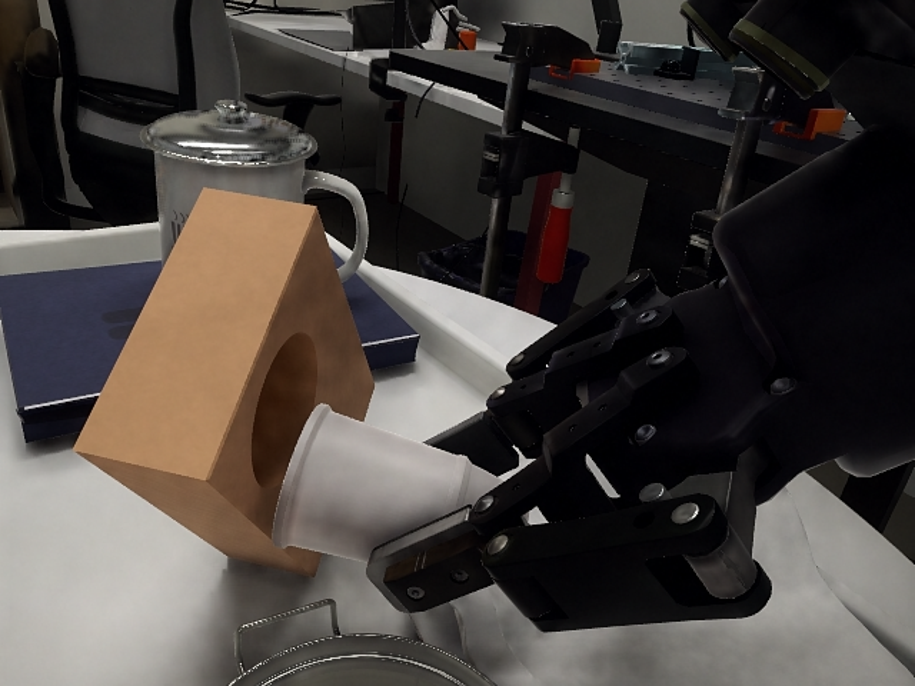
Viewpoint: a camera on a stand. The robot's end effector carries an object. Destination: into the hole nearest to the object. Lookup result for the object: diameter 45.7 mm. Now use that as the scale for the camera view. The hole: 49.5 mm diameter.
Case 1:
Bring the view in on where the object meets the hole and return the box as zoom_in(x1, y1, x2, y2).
zoom_in(100, 226, 560, 686)
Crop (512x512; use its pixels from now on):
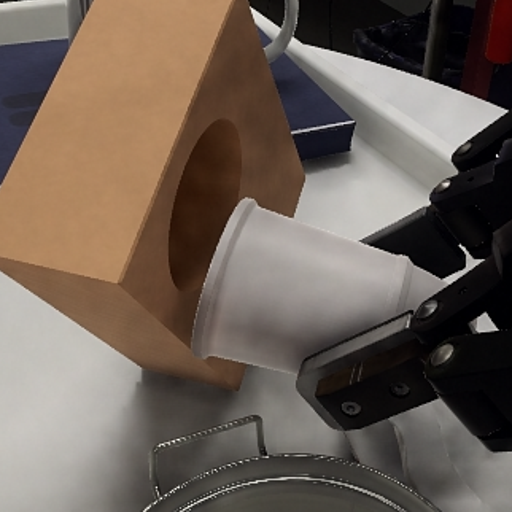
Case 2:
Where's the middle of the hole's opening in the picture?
(208,205)
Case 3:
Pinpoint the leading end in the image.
(221,275)
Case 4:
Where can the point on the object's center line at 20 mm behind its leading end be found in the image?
(289,295)
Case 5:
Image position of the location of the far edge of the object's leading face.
(234,274)
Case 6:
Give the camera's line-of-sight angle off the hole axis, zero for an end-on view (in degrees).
70°
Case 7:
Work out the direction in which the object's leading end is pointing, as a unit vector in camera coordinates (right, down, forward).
[-0.96, -0.28, 0.01]
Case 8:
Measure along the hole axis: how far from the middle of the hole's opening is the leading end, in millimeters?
7.0 mm
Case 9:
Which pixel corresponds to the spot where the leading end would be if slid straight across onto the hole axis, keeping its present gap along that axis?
(231,210)
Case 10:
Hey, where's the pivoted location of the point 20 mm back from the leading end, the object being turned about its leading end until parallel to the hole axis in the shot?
(289,290)
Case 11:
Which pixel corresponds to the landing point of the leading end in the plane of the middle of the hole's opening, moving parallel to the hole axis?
(198,270)
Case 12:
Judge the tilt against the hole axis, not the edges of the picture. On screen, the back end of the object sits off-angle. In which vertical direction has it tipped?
Down
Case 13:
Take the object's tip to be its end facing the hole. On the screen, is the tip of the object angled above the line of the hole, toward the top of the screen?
Yes
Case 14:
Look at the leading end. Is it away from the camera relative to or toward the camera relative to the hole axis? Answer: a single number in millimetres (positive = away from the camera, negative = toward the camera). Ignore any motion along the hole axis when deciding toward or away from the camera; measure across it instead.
5.0
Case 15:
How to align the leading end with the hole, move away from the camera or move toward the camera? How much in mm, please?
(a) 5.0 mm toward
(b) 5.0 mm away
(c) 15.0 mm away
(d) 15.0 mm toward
a
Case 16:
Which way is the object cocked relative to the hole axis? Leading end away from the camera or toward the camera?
toward
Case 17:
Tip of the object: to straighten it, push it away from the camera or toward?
Away
